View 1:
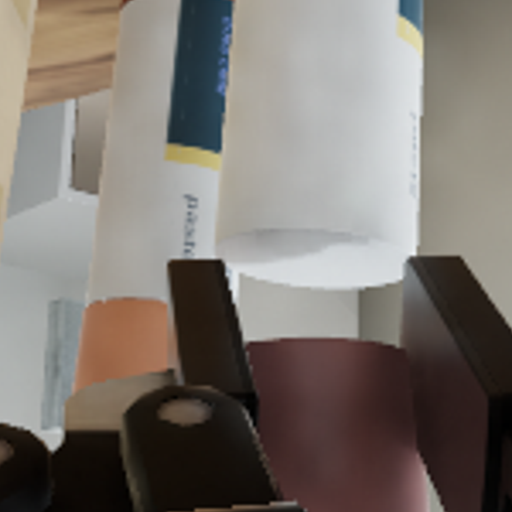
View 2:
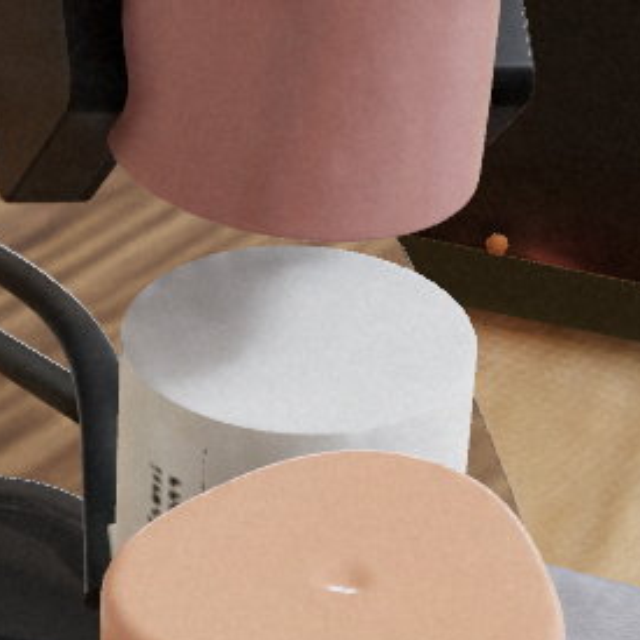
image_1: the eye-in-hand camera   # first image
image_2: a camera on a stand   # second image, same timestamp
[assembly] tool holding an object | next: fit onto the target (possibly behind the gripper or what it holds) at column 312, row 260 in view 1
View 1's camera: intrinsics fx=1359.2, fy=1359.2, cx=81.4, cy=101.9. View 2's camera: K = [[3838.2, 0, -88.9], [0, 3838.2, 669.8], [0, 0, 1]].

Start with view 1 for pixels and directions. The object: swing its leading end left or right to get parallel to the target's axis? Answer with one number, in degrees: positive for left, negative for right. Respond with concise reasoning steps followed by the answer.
Leading end at x=306, y=361
10 mm back along its center line: x=310, y=441
If it were straight, that would be at x=302, y=440
The difference has a component of 8.2 px right
At about 8.11 px/mm, that's 8.2 / 8.11 = 1.0 mm
Its tail end leans asin(1.0 / 10) = 6° that way, so its leading end points left
Final answer: -6

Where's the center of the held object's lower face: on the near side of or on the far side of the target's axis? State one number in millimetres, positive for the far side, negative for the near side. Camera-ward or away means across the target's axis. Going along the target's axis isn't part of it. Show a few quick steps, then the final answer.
View 1: leading end at x=306, y=361, target at x=312, y=260
View 2: leading end at x=291, y=153, target at x=297, y=335
Let g be the gap along the axis, d the offset away from view 1's camera, and s the offset to the right in view 1
s ≈ -0.1 mm
In view 1 it looks 12.9 mm out along the axis: 0.96 g + 0.29 d = 12.9
In view 2 it looks 13.3 mm out along the axis: 0.85 g - 0.47 d + 0.24 s = 13.3
Solving: g = 14.2 mm, d = -2.6 mm
Final answer: -2.6
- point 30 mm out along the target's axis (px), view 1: x=299, y=490
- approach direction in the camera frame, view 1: [0.12, -0.92, 0.38]
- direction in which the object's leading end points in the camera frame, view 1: [0.02, -0.92, 0.39]
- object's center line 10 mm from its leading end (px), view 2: x=311, y=29
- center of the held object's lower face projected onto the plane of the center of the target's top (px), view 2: x=282, y=318
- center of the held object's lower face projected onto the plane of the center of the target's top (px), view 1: x=312, y=254
